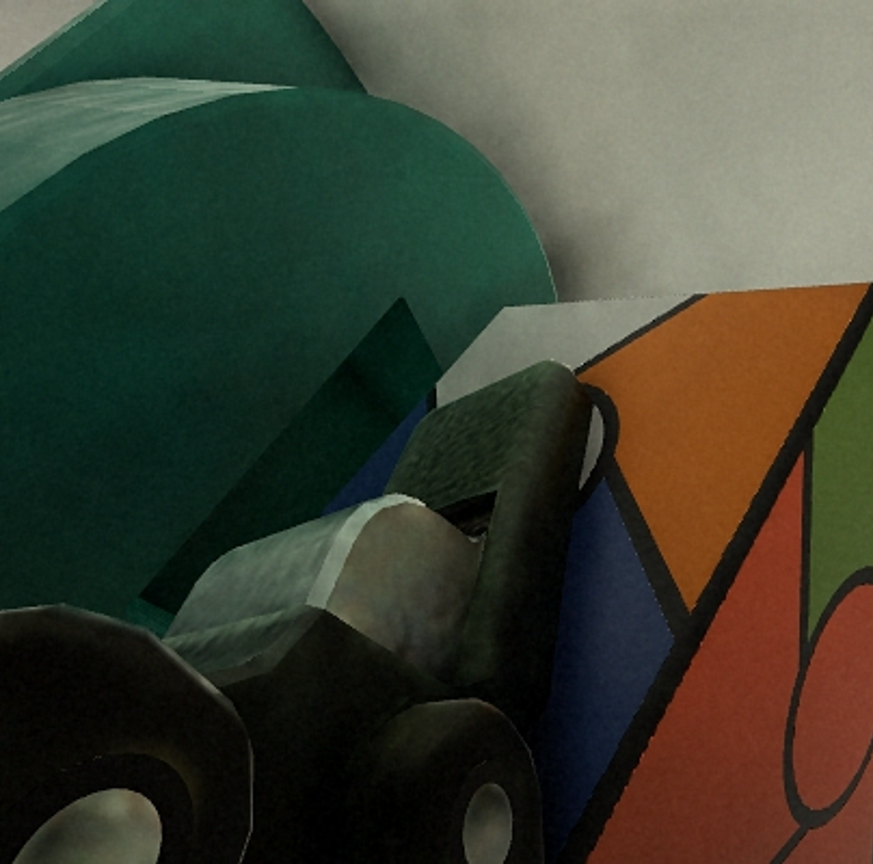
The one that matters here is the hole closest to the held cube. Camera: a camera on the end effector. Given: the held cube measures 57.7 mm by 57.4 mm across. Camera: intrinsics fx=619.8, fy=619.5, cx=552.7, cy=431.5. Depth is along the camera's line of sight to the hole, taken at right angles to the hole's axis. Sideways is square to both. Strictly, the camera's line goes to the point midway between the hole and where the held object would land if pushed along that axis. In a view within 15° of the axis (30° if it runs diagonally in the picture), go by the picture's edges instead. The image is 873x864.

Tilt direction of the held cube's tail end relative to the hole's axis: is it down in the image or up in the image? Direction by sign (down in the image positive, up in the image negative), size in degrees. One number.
-0.5

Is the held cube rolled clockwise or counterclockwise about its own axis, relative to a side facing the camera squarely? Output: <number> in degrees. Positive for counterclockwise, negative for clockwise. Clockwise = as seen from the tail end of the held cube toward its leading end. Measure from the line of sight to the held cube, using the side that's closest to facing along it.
-17.7

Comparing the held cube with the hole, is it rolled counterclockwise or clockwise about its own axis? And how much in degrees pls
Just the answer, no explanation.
Clockwise, 0.8°

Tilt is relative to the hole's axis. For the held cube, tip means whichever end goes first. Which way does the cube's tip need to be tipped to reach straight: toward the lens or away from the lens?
Toward the lens, by 23.0°.

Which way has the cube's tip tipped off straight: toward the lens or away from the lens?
Away from the lens, by 23.0°.

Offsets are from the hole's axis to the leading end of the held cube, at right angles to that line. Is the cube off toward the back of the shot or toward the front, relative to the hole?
Toward the front

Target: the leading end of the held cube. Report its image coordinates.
(496, 550)

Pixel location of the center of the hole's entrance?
(371, 526)

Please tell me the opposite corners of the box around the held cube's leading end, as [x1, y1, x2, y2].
[231, 303, 651, 776]

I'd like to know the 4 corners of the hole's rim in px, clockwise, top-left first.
(402, 294), (500, 481), (346, 719), (120, 615)

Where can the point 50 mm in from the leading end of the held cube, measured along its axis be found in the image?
(775, 665)

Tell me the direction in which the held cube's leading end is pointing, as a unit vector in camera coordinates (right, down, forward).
[-0.67, -0.11, 0.74]

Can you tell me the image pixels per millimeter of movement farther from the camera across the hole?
3.2

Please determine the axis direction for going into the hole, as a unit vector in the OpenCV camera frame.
[-0.86, -0.29, 0.43]

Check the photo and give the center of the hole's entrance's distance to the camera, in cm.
12.4 cm

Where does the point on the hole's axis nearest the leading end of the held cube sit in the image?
(492, 584)

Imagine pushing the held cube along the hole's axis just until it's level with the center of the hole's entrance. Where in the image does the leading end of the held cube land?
(373, 495)
